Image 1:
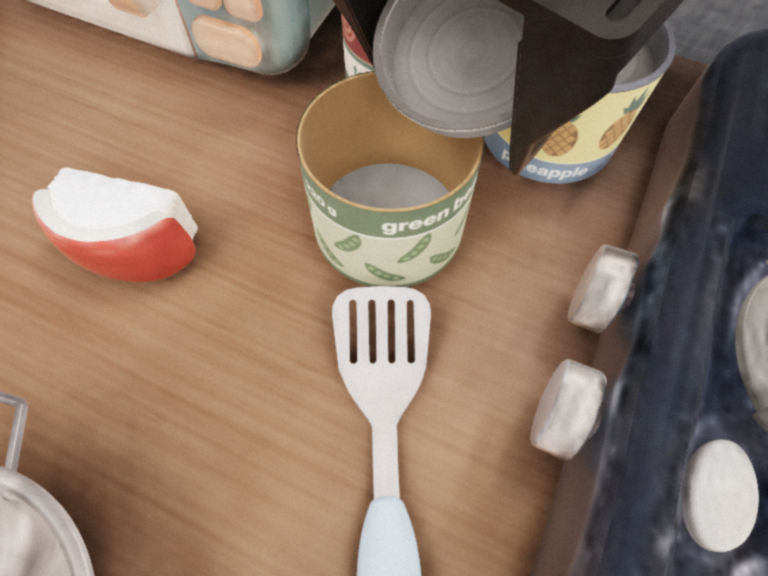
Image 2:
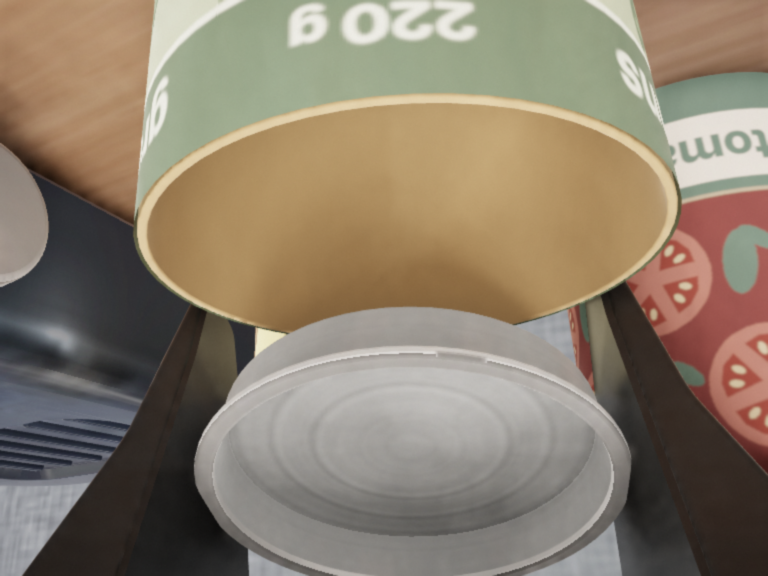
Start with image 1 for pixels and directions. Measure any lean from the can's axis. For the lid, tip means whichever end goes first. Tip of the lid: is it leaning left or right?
Right.
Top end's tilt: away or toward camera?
toward
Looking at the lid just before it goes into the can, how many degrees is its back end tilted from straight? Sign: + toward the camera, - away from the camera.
+20°
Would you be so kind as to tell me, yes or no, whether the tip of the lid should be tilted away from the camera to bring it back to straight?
No
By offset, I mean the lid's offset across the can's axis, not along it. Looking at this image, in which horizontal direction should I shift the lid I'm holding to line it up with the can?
To the left.
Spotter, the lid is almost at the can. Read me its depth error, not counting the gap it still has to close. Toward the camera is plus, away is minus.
-25 mm
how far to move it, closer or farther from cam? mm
closer, 25 mm
